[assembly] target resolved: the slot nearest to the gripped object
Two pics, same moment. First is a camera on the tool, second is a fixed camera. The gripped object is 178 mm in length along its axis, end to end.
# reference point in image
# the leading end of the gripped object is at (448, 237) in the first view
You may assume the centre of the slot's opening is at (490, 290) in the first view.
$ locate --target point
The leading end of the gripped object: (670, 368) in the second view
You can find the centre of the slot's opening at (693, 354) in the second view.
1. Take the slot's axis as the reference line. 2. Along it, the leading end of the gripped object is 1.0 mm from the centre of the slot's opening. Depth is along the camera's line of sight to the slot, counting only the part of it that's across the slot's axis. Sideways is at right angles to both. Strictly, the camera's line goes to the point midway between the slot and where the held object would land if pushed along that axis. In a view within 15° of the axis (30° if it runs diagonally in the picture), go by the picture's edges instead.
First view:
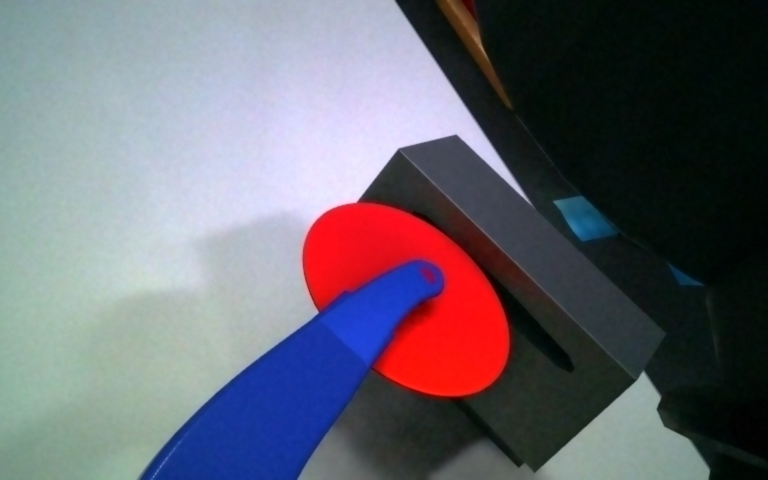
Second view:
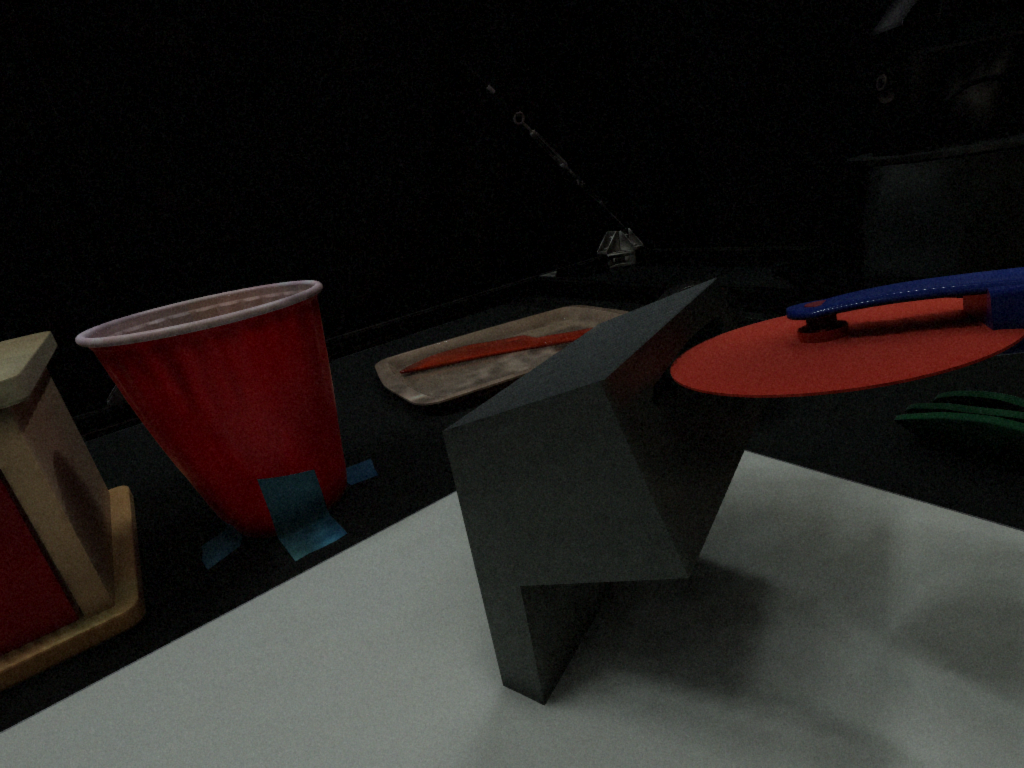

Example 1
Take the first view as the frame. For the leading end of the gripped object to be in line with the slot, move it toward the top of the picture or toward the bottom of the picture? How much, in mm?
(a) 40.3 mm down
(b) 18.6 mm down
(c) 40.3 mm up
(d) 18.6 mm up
b

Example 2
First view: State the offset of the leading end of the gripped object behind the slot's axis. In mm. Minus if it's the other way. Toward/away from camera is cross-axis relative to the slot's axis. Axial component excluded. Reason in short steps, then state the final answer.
The first view: leading end at (448, 237), slot at (490, 290)
The second view: leading end at (670, 368), slot at (693, 354)
Let g be the gap along the axis, d the offset away from the first view's camera, and s the offset downward in the first view
s ≈ -18.6 mm
In the first view it looks 1.3 mm out along the axis: 0.42 g + 0.91 d + 0.08 s = 1.3
In the second view it looks -5.5 mm out along the axis: 0.94 g - 0.02 d + 0.34 s = -5.5
Solving: g = 0.9 mm, d = 2.6 mm
So: 2.6

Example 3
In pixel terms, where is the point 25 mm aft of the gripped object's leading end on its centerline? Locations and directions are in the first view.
(417, 283)

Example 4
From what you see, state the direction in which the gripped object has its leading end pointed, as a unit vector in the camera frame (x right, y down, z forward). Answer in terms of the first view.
[0.38, -0.47, 0.80]

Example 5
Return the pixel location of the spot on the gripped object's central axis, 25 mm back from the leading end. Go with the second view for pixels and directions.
(794, 347)

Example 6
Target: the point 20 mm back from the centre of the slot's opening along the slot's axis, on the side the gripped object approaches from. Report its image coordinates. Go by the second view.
(775, 328)

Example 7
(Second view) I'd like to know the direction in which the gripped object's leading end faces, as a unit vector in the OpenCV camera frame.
[-0.91, 0.16, 0.39]

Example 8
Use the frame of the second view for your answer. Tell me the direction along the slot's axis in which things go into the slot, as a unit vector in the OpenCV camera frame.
[-0.74, 0.26, 0.62]

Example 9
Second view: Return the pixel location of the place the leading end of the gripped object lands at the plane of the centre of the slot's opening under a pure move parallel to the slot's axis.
(666, 369)

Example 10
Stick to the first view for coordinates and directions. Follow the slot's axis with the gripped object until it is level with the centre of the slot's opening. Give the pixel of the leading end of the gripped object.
(449, 237)
